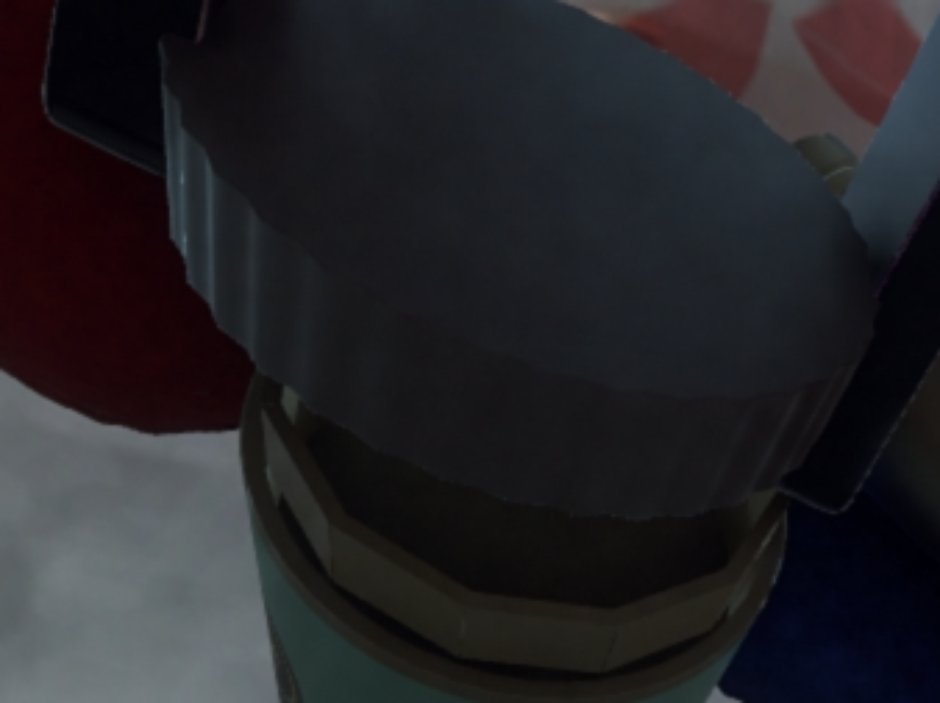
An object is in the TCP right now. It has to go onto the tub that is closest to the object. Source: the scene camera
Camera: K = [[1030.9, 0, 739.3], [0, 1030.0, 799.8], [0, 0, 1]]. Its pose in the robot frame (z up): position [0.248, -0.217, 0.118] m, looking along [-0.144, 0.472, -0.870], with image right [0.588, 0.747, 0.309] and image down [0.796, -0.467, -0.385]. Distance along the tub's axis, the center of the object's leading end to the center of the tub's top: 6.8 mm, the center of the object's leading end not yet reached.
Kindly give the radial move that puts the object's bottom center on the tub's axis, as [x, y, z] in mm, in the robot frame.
[4.9, -0.8, 0.0]
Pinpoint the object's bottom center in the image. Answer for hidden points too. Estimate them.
(534, 285)
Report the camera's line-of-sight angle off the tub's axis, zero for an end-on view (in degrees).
44°
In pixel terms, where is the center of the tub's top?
(548, 399)
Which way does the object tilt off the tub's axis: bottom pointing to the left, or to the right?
Left
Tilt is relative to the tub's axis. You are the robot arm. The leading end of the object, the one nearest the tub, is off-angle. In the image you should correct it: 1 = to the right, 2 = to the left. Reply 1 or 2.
1
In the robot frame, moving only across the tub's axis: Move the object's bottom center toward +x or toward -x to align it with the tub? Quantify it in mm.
+x, 4.9 mm
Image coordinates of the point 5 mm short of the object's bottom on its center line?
(549, 222)
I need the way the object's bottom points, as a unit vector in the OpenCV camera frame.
[-0.37, 0.52, 0.77]
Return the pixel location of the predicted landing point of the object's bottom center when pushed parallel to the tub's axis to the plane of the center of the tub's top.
(523, 353)
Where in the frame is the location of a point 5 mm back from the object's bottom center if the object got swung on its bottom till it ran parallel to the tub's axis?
(544, 227)
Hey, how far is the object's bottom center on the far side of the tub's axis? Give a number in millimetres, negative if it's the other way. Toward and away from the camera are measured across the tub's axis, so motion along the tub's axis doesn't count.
4.2
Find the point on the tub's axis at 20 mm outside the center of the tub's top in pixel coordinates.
(595, 172)
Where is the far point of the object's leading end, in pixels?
(562, 133)
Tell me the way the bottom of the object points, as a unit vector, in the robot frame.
[0.08, -0.16, -0.98]
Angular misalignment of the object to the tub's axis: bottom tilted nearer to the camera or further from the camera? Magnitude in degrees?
Nearer, 10°
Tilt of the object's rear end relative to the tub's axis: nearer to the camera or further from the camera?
Further
